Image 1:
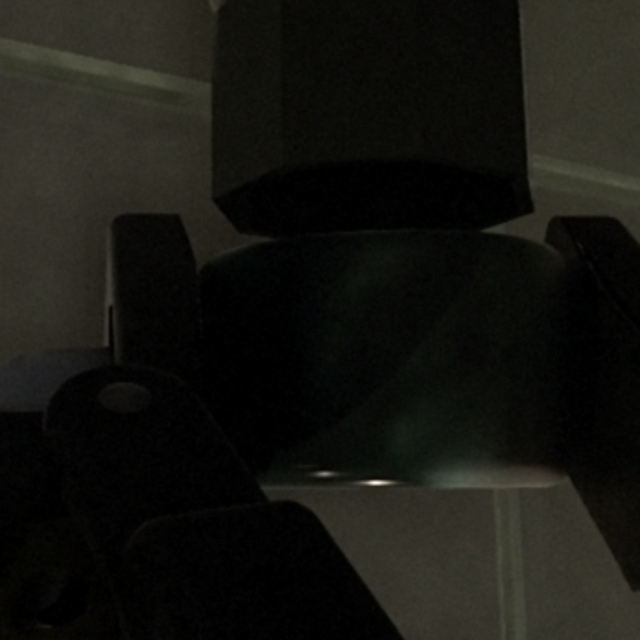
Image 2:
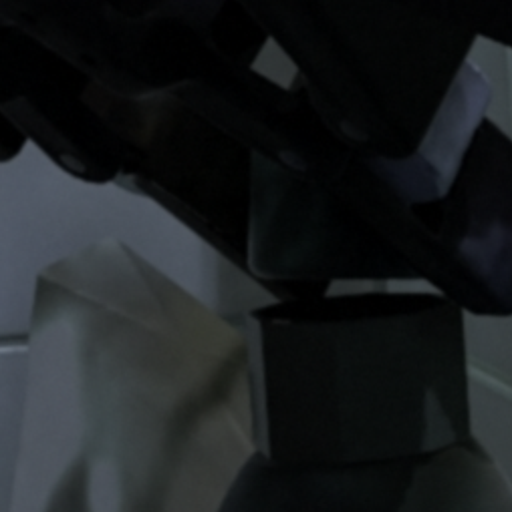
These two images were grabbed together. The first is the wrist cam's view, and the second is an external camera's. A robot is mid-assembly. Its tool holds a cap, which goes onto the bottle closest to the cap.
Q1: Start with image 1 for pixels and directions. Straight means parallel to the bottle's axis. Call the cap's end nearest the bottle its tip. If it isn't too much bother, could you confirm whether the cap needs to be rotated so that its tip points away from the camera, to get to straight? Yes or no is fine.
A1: Yes
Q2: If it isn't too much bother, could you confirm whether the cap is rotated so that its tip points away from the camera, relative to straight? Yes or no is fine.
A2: No
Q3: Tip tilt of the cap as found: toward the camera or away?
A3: As found, the tip is tilted 7° toward the camera.
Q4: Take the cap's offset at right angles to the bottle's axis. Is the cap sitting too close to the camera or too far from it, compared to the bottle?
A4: Too far
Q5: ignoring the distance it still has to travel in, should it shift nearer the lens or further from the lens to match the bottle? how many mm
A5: nearer the lens, 6 mm
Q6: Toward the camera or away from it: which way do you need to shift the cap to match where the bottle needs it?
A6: Toward
